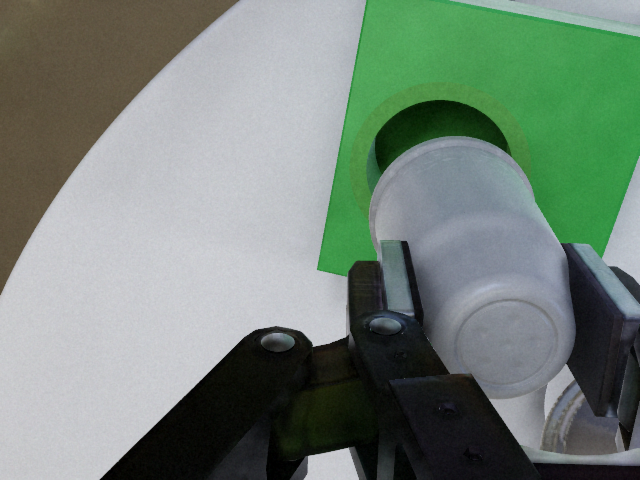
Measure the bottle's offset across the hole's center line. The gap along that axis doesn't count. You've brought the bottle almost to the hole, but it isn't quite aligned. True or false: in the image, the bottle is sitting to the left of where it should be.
False
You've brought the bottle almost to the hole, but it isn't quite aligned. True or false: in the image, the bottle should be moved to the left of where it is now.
True
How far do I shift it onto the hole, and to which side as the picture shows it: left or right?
3.9 mm to the left
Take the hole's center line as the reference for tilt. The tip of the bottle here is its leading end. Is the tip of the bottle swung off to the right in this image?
No.
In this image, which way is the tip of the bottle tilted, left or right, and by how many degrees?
Left, 9 degrees
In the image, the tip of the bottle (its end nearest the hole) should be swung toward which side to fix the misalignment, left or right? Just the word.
right
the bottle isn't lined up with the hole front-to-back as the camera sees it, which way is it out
back, away from the camera
